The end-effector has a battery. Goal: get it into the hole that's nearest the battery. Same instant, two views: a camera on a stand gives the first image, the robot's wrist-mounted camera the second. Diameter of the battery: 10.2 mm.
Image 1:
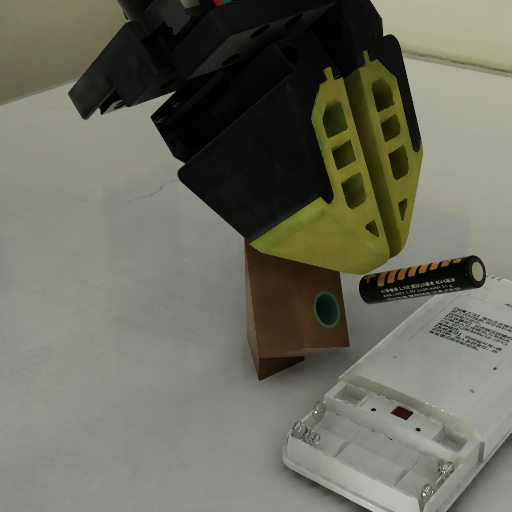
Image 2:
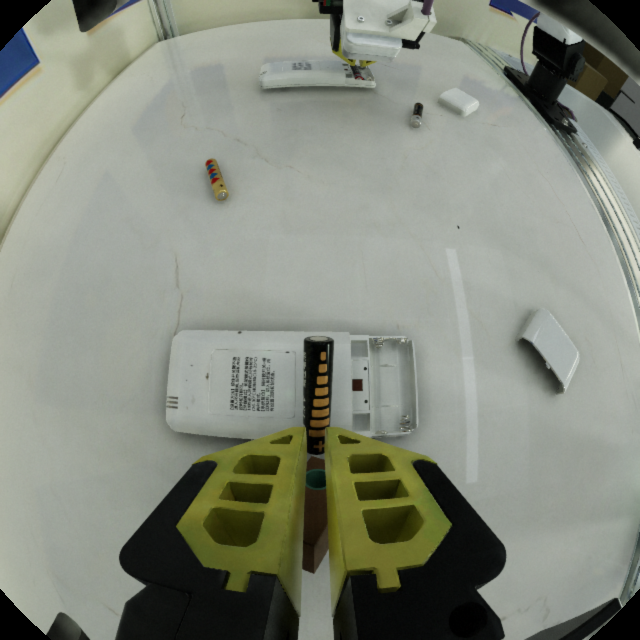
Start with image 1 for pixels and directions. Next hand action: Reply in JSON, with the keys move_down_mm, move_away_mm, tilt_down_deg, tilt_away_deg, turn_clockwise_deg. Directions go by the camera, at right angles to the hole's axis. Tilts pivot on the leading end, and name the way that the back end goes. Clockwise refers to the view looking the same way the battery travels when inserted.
{"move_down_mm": 3.0, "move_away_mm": -0.1, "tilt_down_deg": -4, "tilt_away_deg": 0, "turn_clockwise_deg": 0}
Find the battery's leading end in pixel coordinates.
[365, 290]
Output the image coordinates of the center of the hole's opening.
[327, 309]
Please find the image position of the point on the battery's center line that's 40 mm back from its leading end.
[464, 273]
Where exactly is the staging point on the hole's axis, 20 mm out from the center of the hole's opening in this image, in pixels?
[369, 298]
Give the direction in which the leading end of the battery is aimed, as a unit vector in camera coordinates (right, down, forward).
[-0.67, 0.16, 0.72]
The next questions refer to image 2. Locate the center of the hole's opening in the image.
[317, 479]
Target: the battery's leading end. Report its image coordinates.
[315, 450]
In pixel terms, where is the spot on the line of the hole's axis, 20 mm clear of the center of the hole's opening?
[318, 444]
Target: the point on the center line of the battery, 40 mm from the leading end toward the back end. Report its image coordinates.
[318, 351]
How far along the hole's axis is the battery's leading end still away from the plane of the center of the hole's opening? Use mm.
19.3 mm
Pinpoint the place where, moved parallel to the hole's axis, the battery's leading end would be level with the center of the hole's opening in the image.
[315, 483]
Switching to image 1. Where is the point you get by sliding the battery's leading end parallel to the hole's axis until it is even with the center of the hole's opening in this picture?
[325, 301]
